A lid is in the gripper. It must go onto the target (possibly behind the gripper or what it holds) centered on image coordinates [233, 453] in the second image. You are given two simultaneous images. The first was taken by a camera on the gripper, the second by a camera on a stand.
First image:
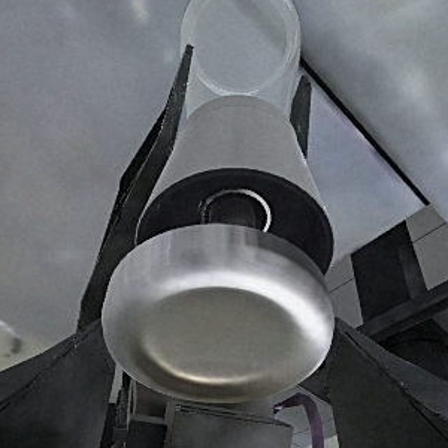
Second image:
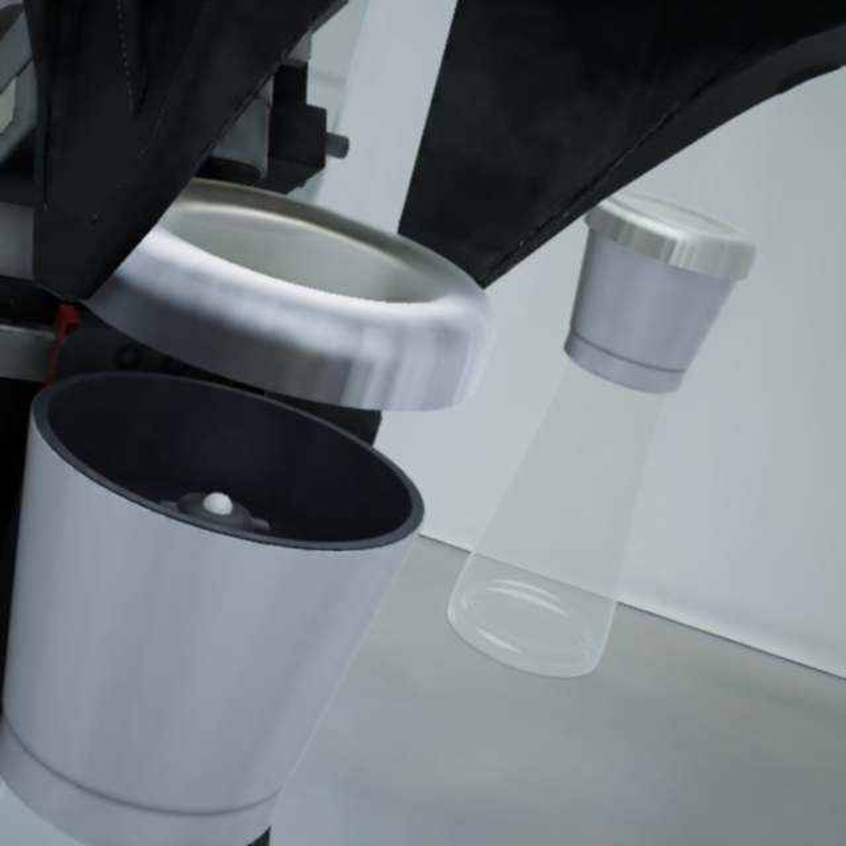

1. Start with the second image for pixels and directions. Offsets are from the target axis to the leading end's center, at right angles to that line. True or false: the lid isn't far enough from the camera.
False

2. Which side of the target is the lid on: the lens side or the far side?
the far side

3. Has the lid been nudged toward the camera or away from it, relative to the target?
Away from it
